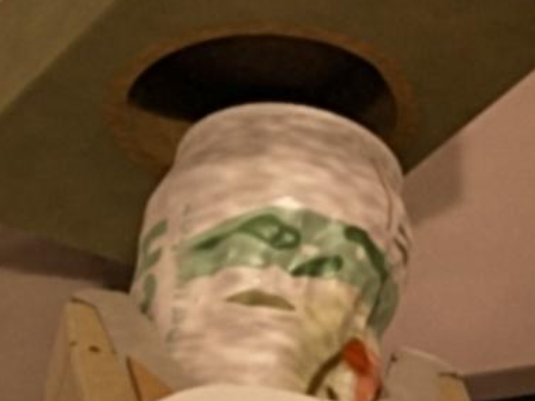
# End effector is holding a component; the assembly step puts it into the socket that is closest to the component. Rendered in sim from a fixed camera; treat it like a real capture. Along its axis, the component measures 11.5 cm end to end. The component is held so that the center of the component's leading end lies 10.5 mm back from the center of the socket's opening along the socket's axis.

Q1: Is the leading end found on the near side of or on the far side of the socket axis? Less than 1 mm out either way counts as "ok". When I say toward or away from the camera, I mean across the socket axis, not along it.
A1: far side
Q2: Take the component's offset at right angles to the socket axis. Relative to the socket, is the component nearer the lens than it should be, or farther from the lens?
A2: Farther
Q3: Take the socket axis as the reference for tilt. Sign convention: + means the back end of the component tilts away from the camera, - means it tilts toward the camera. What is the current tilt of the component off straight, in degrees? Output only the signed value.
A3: -2.7
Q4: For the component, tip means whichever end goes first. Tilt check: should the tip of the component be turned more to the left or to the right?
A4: left
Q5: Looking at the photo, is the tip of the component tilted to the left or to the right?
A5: To the right.
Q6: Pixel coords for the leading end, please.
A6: (289, 170)
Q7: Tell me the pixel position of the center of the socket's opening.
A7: (262, 112)
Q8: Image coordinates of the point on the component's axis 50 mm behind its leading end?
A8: (263, 344)
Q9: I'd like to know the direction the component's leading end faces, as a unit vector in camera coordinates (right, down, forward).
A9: [0.14, -0.80, 0.58]
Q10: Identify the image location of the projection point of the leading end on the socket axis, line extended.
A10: (262, 149)
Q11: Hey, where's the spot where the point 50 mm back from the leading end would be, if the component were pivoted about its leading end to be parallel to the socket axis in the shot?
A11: (288, 351)
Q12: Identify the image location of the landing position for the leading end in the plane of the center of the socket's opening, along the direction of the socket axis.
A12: (289, 133)
